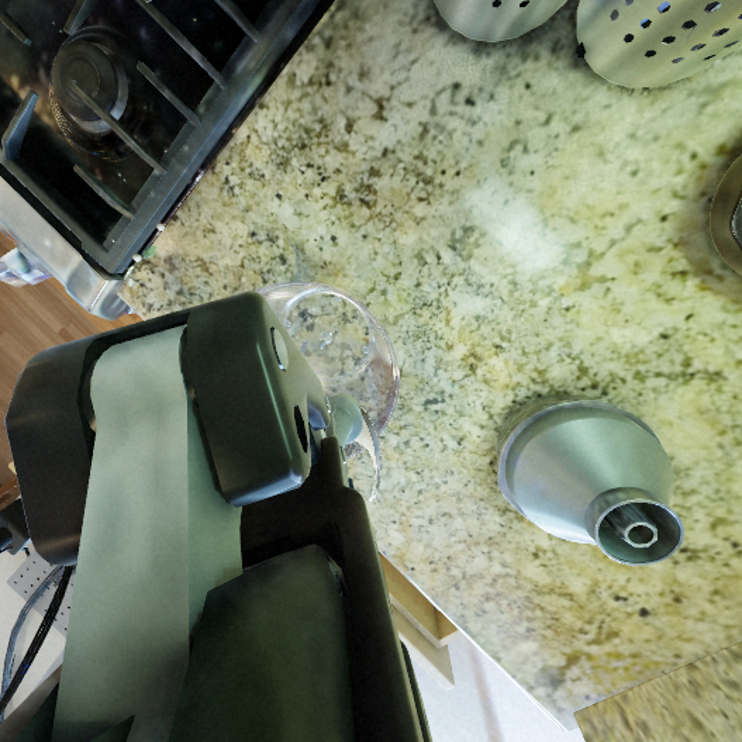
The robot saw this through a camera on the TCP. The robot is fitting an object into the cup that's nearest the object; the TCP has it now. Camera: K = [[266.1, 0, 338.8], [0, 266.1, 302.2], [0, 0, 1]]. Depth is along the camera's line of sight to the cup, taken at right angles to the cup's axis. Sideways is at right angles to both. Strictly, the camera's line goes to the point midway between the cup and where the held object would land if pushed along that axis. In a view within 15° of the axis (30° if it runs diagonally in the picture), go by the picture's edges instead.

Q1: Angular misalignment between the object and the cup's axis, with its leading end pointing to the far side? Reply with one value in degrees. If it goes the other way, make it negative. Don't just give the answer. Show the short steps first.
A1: Leading end at (342, 413)
10 mm back along its center line: (339, 420)
If it were straight, that would be at (340, 422)
The difference has a component of 1.3 px to the near side
At about 1.52 px/mm, that's 1.3 / 1.52 = 0.9 mm
Its back end leans asin(0.9 / 10) = 5° that way, so its leading end points to the far side
Answer: 5
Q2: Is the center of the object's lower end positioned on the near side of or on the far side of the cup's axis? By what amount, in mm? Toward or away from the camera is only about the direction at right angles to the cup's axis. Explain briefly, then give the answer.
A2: Leading end at (342, 413), cup at (300, 378)
Gap along the axis ≈ 17.0 mm
Pushed straight in, it lands at (345, 399)
Its miss has a component of 1.7 px to the far side
Scale that way ≈ 1.32 px/mm
Offset = 1.7 / 1.32 = 1.3 mm
Answer: 1.3 mm to the far side
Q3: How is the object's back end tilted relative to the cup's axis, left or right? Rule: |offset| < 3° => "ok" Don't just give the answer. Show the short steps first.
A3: Leading end at (342, 413)
10 mm back along its center line: (339, 420)
If it were straight, that would be at (340, 422)
The difference has a component of 1.9 px left
At about 1.71 px/mm, that's 1.9 / 1.71 = 1.1 mm
Its back end leans asin(1.1 / 10) = 6° that way, so its leading end points right
Answer: Left
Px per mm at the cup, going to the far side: 1.3
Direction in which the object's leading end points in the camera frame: [0.20, -0.03, 0.98]
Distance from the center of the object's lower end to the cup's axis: 34.3 mm
